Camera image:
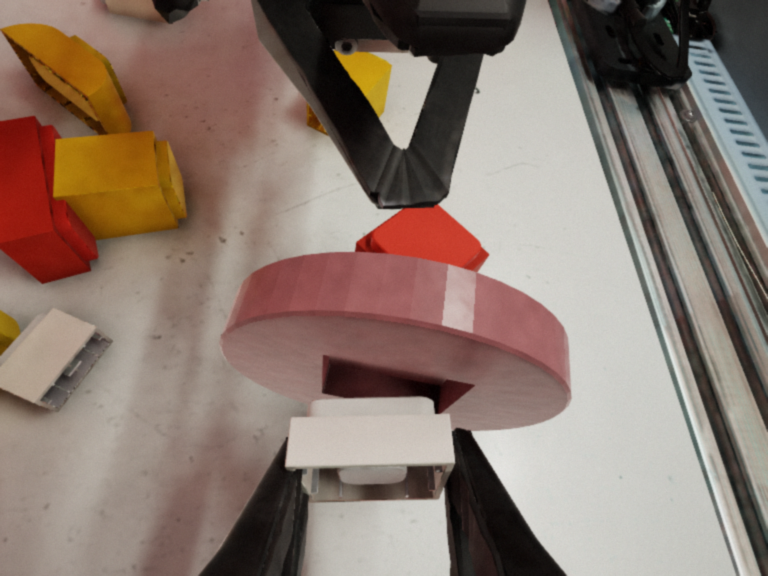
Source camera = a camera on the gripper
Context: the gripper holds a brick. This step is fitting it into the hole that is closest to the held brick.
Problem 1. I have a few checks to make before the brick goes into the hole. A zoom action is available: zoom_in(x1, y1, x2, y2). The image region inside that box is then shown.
zoom_in(280, 210, 630, 560)
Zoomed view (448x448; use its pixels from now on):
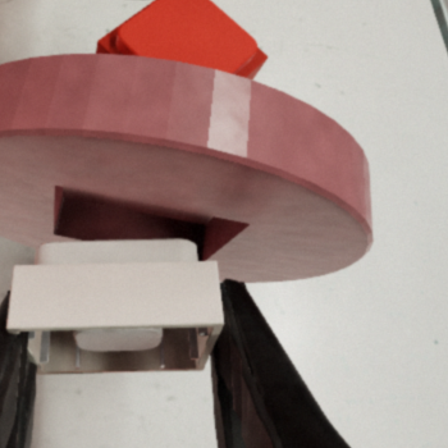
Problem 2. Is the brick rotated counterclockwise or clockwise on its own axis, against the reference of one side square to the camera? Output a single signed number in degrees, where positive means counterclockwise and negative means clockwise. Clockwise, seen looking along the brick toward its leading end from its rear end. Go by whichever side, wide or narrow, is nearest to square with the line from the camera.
1
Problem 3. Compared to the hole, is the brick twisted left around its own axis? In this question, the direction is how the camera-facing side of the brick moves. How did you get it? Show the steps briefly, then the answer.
Across its leading end, its midline runs from (43, 270) to (191, 267)
Matched to the hole, that would run from (43, 266) to (190, 271)
So it's rolled about 9° left
Answer: yes
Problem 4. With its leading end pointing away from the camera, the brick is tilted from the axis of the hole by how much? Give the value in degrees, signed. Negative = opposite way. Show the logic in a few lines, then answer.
Leading end at (117, 269)
10 mm back along its center line: (118, 326)
If it were straight, that would be at (108, 327)
The difference has a component of 1.0 px closer to the camera
At about 0.65 px/mm, that's 1.0 / 0.65 = 1.5 mm
Its rear end leans asin(1.5 / 10) = 9° that way, so its leading end points farther from the camera
Answer: 9
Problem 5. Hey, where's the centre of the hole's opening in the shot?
(139, 230)
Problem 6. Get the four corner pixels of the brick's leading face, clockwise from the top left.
(32, 240), (198, 237), (186, 291), (52, 294)
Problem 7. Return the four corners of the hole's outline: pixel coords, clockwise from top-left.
(54, 185), (250, 224), (202, 263), (53, 234)
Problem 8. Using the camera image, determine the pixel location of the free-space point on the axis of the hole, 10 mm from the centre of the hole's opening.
(130, 284)
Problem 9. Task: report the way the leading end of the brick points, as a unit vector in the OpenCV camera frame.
[-0.02, -0.79, 0.61]
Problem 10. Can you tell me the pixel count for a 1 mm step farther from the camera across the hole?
1.4
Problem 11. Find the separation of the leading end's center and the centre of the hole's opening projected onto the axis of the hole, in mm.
7.7
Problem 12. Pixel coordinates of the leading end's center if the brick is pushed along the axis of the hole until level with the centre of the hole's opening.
(124, 227)
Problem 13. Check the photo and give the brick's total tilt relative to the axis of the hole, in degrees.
13
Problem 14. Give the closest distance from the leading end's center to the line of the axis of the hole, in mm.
2.7
